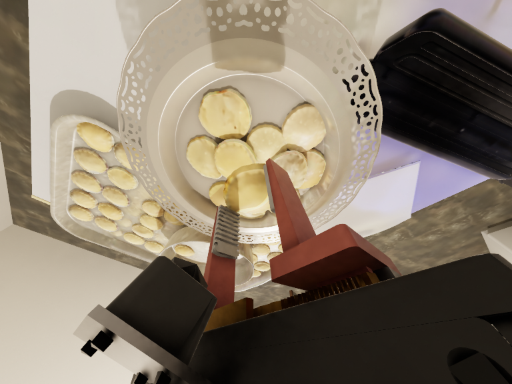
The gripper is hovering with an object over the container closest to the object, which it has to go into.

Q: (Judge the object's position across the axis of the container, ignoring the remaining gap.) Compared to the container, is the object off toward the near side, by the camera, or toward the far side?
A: Toward the near side, 15.5 mm.

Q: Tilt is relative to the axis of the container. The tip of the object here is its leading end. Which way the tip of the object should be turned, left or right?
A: It should be turned to the right.

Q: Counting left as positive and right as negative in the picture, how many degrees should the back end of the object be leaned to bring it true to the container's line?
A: 7°

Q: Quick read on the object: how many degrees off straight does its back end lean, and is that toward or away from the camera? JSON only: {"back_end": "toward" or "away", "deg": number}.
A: {"back_end": "away", "deg": 5}

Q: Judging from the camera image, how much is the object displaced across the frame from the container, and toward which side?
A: 13.6 mm toward the right
